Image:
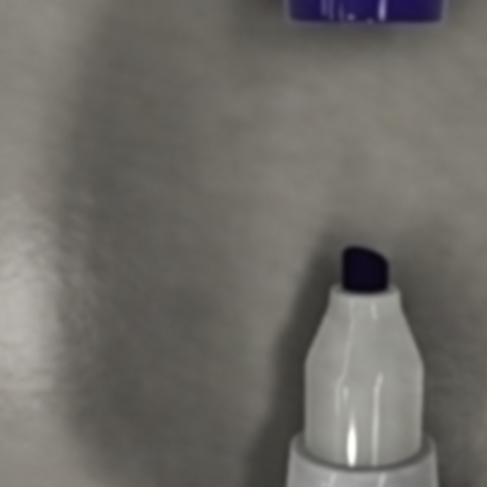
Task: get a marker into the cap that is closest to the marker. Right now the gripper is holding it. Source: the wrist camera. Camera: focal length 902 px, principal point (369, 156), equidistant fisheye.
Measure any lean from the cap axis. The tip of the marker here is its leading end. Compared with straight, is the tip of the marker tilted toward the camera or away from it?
The tip is tilted 4° away from the camera.
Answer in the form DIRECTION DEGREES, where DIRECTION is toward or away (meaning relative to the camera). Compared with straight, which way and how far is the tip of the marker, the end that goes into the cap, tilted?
away 4
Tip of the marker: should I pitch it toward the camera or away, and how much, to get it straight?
Toward, 4°
